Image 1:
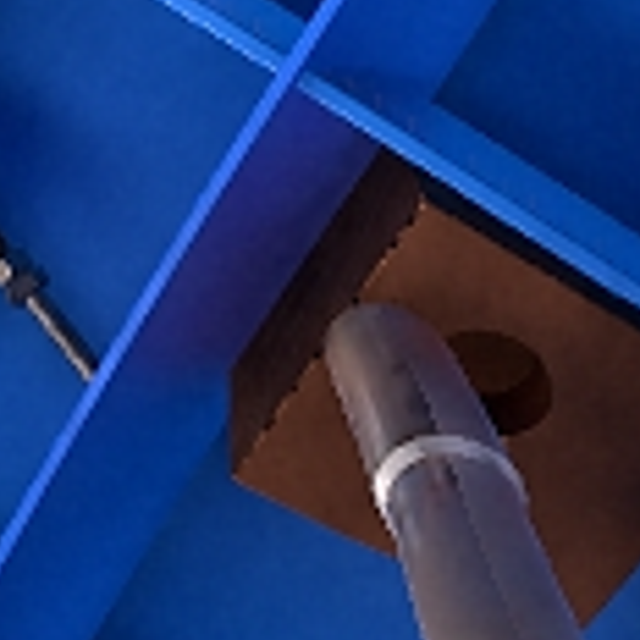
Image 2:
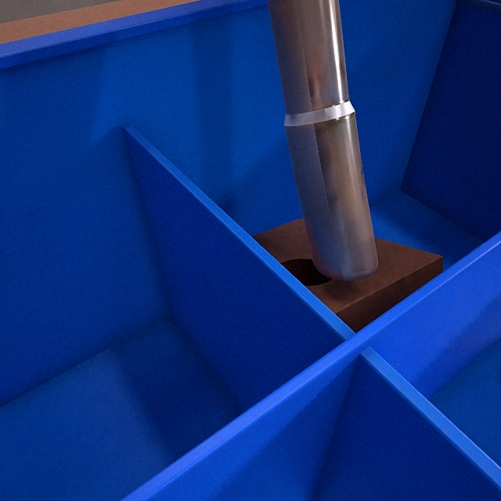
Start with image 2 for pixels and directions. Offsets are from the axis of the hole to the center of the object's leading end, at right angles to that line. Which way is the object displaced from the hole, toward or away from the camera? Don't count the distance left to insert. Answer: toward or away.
toward
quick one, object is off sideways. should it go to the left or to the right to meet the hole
to the left
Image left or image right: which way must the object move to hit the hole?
Image left
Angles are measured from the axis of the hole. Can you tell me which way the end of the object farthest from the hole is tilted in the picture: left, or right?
Left
